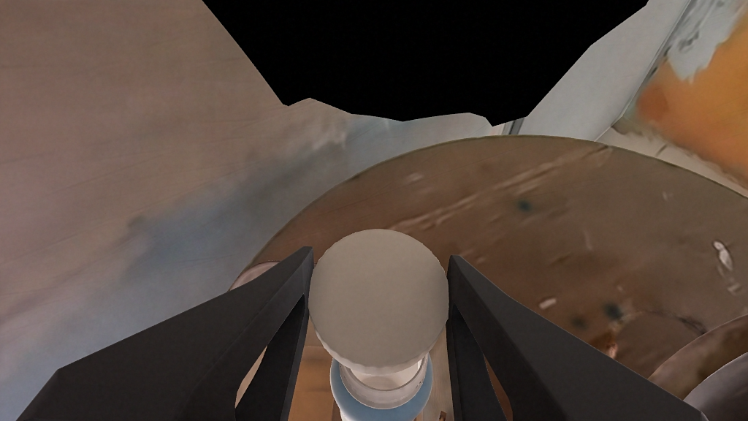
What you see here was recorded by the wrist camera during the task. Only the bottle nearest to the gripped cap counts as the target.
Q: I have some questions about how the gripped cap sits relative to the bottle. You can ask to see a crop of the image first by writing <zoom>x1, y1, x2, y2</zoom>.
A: <zoom>230, 131, 520, 421</zoom>
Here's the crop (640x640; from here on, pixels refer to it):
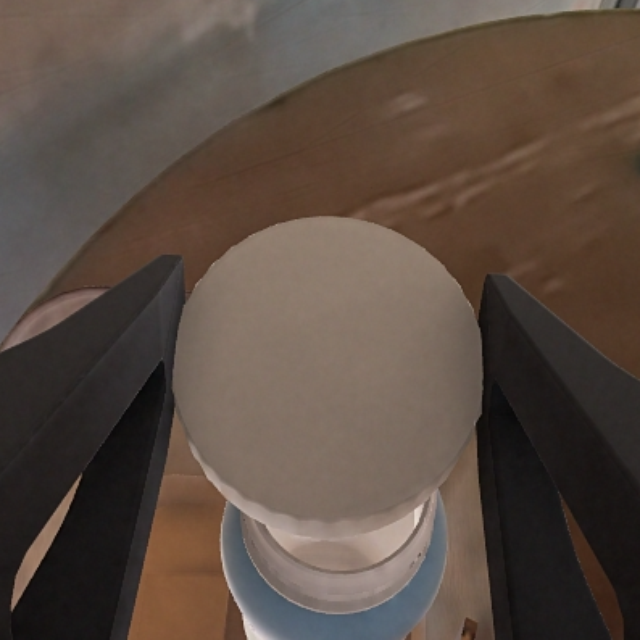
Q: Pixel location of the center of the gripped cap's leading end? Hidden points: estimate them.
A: (326, 386)
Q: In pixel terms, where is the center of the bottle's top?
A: (340, 479)
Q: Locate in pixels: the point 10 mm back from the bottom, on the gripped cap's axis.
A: (328, 364)
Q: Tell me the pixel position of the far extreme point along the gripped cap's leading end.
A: (338, 254)
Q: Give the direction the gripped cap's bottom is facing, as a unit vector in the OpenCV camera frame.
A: [-0.01, 0.48, 0.88]
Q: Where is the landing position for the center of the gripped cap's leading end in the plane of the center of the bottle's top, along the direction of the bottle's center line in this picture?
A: (320, 489)
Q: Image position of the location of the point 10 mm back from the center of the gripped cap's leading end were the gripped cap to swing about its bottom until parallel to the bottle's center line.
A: (328, 357)
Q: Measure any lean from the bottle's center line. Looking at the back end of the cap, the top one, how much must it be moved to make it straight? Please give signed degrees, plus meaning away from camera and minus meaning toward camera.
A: +6°
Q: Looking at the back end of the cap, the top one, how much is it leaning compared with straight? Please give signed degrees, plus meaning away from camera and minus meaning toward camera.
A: -6°
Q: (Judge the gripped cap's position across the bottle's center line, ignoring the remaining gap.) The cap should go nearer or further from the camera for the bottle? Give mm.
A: Further, 2.2 mm.
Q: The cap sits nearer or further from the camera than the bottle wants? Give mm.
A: Nearer, 2.2 mm.
